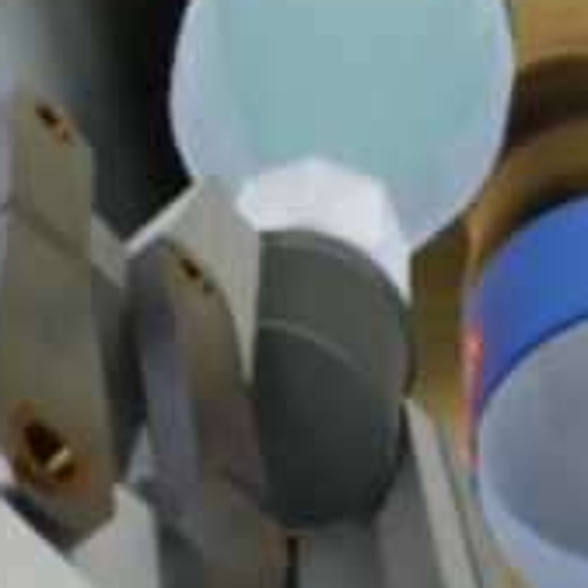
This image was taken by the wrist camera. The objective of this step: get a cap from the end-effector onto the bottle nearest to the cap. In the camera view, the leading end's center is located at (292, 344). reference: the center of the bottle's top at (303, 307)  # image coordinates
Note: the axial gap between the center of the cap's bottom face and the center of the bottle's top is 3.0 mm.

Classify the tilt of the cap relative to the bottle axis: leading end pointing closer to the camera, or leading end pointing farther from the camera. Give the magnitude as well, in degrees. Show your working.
If it were straight, the cap would be seen about 32° from end-on
It's seen about 29° from end-on
Its rear end leans 32 - 29 = 3° closer to the camera, so its leading end points farther from the camera
=> 3 deg farther
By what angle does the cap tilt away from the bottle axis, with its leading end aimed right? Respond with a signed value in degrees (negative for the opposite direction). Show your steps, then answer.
Leading end at (292, 344)
20 mm back along its center line: (270, 411)
If it were straight, that would be at (279, 419)
The difference has a component of 10.3 px left
At about 7.28 px/mm, that's 10.3 / 7.28 = 1.4 mm
Its rear end leans asin(1.4 / 20) = 4° that way, so its leading end points right
=> 4
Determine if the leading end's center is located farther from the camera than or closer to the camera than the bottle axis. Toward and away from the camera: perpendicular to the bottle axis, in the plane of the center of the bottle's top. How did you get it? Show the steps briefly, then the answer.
Leading end at (292, 344), bottle at (303, 307)
Gap along the axis ≈ 3.0 mm
Pushed straight on, it lands at (294, 334)
Its miss has a component of 27.7 px farther from the camera
Scale that way ≈ 5.6 px/mm
Offset = 27.7 / 5.6 = 4.9 mm
=> farther
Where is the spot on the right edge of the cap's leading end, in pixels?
(416, 370)
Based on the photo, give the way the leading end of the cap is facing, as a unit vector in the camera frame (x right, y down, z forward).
[0.22, -0.40, 0.89]
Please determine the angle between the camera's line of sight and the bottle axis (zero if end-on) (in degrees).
30
